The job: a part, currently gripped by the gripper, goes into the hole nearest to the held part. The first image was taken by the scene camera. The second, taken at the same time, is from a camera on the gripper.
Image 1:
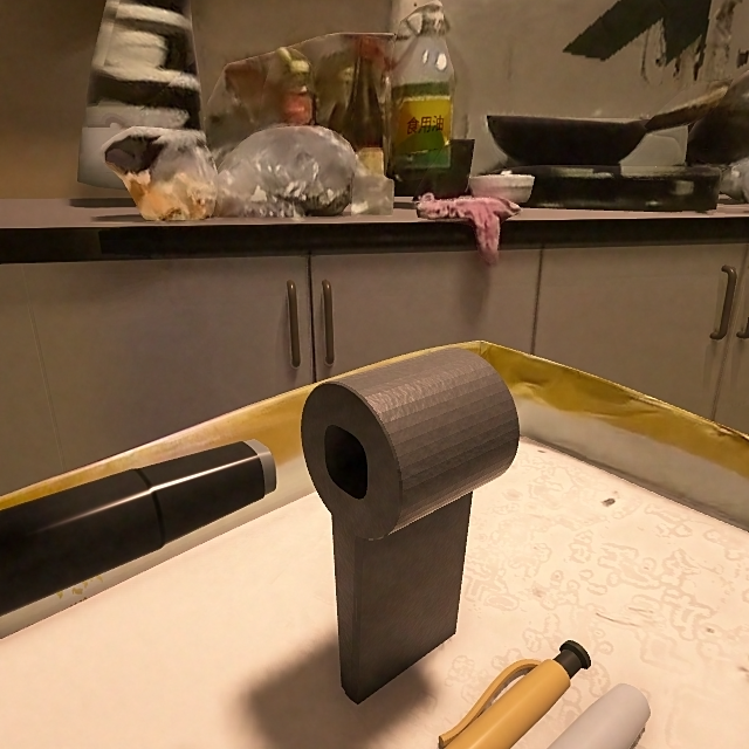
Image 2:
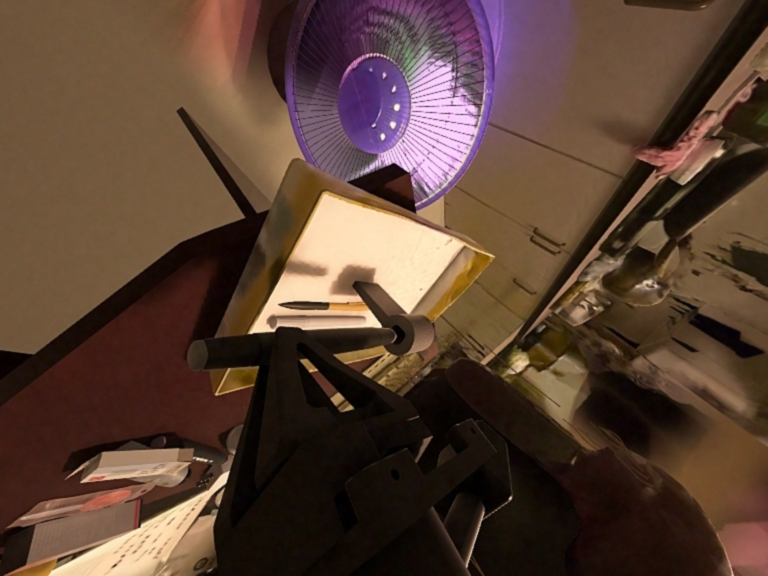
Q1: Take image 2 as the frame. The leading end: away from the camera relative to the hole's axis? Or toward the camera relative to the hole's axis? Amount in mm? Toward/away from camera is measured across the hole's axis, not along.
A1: Toward, 6 mm

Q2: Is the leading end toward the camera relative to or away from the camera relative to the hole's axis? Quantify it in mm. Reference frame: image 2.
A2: Toward, 6 mm

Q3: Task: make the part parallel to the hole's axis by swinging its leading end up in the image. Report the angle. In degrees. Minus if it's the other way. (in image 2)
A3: 1
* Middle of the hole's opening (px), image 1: (345, 461)
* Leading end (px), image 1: (265, 464)
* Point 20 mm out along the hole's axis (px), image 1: (270, 491)
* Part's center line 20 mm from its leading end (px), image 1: (175, 497)
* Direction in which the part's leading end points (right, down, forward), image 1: [0.77, -0.24, 0.59]
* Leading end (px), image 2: (390, 335)
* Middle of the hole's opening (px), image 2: (396, 334)
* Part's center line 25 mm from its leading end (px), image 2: (373, 337)
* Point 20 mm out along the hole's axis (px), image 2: (384, 336)
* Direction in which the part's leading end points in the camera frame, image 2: [0.59, 0.09, 0.80]
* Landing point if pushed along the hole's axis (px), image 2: (402, 334)
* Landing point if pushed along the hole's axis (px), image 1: (333, 439)

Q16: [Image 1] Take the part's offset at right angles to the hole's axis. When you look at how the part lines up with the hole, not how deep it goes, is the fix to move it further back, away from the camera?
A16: No

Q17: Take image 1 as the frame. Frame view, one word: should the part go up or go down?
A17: down
